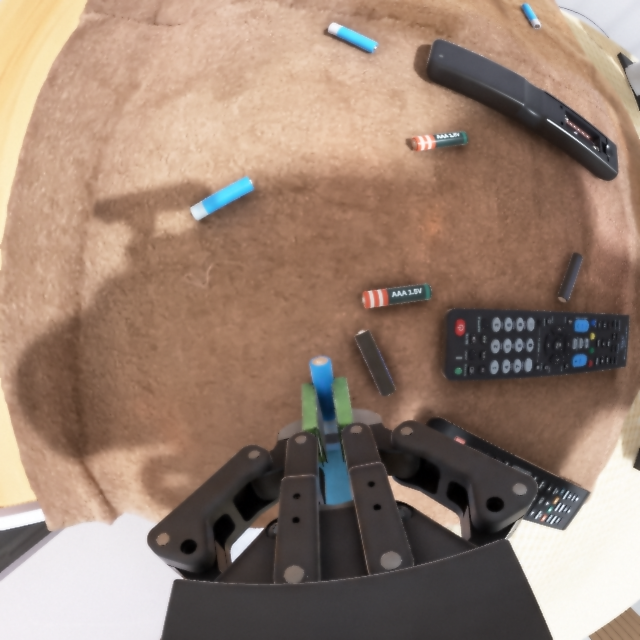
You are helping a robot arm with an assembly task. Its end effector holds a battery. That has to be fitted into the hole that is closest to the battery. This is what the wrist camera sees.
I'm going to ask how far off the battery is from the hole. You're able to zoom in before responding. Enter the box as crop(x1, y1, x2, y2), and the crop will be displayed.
crop(270, 370, 370, 470)
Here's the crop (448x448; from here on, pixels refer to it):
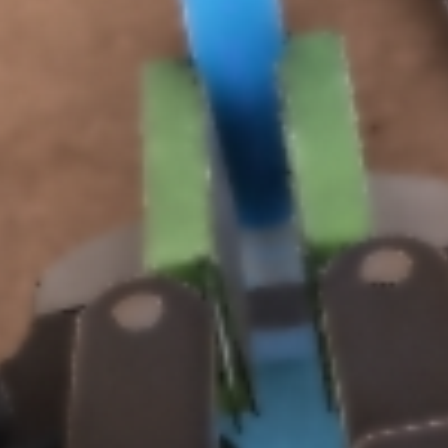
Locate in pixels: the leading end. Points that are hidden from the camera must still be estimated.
(271, 255)
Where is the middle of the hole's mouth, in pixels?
(279, 305)
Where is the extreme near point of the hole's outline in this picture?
(282, 329)
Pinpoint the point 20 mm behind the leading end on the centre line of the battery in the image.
(251, 130)
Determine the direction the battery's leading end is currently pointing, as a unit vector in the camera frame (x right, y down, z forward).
[0.14, 0.91, 0.39]
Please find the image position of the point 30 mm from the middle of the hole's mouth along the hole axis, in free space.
(255, 75)
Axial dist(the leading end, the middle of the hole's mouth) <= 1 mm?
No
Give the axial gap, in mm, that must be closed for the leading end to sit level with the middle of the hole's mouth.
6 mm
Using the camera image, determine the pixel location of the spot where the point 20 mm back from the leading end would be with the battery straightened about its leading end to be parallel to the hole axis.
(255, 102)
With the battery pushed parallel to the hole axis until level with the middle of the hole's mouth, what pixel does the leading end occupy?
(276, 298)
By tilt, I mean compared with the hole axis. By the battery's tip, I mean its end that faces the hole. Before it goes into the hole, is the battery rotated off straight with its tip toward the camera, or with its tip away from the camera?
It's rotated with its tip away from the camera.
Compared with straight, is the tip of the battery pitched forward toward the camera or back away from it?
The tip is pitched back away from the camera.
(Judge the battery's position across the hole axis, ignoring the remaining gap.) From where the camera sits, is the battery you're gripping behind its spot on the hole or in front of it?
Behind
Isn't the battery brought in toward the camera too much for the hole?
No
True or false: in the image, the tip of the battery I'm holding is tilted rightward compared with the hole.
True
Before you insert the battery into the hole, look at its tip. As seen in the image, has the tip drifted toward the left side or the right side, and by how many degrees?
The right side, 2 degrees
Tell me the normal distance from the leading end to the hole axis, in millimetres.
2
